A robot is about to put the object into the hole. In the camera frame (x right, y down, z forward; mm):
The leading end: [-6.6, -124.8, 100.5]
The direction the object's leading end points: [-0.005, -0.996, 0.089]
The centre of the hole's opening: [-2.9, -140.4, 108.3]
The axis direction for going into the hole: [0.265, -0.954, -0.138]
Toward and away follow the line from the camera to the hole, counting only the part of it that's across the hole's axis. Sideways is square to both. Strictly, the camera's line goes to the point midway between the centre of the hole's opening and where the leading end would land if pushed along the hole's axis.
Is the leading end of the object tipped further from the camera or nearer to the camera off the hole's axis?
further
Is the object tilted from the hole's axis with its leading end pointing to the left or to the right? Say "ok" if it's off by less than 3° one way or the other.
left
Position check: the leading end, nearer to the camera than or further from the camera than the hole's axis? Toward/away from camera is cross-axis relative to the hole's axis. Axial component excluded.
nearer
